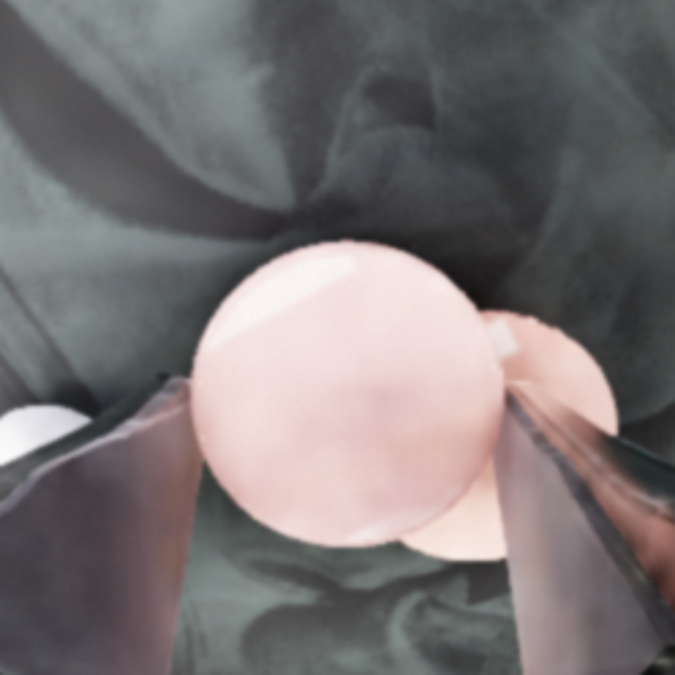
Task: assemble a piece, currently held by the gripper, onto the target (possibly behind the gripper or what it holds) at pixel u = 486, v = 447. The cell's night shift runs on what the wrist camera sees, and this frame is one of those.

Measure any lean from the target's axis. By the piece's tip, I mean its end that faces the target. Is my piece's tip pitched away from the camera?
Yes.
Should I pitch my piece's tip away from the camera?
No.
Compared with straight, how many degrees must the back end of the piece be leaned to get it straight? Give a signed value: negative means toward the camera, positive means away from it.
+6°
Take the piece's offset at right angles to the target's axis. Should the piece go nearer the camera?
No
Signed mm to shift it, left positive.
-24.5 mm
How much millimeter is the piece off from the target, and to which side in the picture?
24.5 mm to the left
